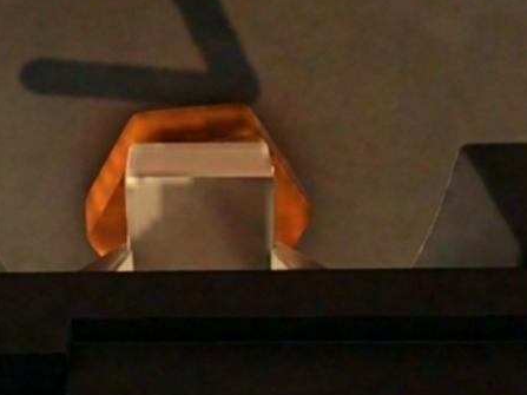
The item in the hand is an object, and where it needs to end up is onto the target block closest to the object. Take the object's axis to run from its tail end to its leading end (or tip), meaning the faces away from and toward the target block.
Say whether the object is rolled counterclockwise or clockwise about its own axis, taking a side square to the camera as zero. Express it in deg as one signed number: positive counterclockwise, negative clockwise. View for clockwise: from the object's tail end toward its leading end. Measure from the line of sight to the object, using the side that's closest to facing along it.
-1
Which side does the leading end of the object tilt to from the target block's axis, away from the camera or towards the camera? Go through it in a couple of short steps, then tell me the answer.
Leading end at [201, 261]
10 mm back along its center line: [202, 291]
If it were straight, that would be at [209, 295]
The difference has a component of 5.4 px towards the camera
At about 3.77 px/mm, that's 5.4 / 3.77 = 1.4 mm
Its tail end leans asin(1.4 / 10) = 8° that way, so its leading end points away from the camera
Final answer: away
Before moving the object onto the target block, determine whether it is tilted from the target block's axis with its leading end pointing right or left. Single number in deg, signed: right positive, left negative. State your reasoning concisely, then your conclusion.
Leading end at [201, 261]
10 mm back along its center line: [202, 291]
If it were straight, that would be at [209, 295]
The difference has a component of 6.1 px left
At about 4.84 px/mm, that's 6.1 / 4.84 = 1.3 mm
Its tail end leans asin(1.3 / 10) = 7° that way, so its leading end points right
Final answer: +7
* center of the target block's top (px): [202, 227]
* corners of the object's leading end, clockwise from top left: [129, 141], [267, 139], [267, 374], [140, 373]
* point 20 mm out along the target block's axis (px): [219, 290]
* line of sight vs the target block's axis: 40 degrees
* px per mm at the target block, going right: 4.3
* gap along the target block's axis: 11.2 mm
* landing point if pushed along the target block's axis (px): [192, 228]
